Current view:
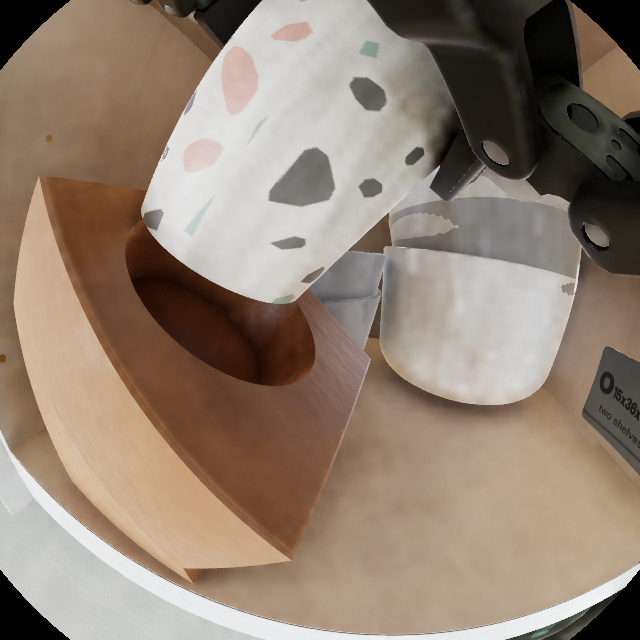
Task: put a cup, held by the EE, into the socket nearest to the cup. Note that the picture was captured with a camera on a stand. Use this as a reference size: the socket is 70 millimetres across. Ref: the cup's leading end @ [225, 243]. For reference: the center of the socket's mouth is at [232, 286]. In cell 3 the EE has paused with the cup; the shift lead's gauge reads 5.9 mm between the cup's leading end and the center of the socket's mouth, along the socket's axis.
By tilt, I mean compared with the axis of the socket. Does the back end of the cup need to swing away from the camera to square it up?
No

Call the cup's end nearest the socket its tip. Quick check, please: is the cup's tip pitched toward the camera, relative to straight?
Yes

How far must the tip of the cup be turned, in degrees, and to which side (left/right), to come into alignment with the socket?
6 degrees, left

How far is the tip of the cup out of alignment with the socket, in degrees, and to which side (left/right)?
6 degrees, right

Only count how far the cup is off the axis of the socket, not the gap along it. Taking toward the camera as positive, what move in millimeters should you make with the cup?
9.3 mm

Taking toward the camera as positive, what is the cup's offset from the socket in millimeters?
-9.3 mm
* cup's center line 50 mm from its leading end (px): [321, 116]
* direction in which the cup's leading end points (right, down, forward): [-0.62, 0.71, 0.34]
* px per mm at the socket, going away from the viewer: 1.5
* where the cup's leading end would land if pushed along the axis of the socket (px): [215, 256]
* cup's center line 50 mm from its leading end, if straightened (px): [334, 125]
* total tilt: 6°
